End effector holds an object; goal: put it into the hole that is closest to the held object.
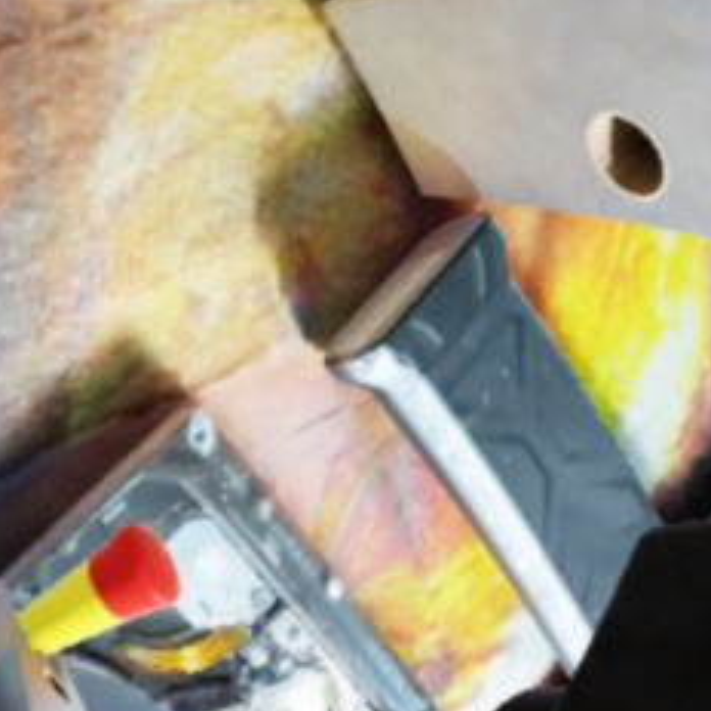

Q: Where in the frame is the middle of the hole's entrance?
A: [626, 156]
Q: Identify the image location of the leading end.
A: [159, 558]
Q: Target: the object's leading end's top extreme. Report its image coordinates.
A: [135, 519]
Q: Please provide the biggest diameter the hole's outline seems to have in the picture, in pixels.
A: 92
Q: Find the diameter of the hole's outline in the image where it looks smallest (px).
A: 57
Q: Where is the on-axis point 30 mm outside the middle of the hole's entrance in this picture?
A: [540, 232]
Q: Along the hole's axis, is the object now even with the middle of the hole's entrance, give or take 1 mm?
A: No
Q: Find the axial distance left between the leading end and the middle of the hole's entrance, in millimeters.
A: 116.3
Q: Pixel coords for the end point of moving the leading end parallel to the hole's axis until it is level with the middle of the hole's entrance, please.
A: [627, 158]
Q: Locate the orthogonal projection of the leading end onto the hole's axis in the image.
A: [158, 555]
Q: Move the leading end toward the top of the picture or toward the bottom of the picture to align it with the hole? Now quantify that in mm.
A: 0.4 mm up
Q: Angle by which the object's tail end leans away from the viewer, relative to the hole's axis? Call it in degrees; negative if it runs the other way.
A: +27.0
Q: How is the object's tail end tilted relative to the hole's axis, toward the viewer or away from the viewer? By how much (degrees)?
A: 27.0° away
